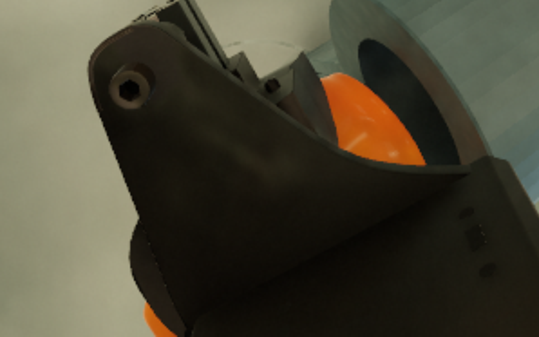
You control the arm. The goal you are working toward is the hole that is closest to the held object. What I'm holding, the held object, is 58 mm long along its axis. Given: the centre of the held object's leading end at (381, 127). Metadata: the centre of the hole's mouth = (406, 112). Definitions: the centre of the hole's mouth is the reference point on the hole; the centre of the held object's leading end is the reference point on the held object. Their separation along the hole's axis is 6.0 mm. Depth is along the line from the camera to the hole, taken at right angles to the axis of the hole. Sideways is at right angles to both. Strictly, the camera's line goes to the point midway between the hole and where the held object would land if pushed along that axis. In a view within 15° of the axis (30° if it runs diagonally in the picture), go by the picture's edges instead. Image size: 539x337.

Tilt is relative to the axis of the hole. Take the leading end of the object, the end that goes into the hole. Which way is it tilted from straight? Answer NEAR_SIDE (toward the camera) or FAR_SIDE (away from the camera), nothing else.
FAR_SIDE

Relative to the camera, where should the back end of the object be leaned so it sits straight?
Away from the camera

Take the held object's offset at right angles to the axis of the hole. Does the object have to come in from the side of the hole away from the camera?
Yes
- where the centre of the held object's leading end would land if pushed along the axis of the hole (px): (403, 112)
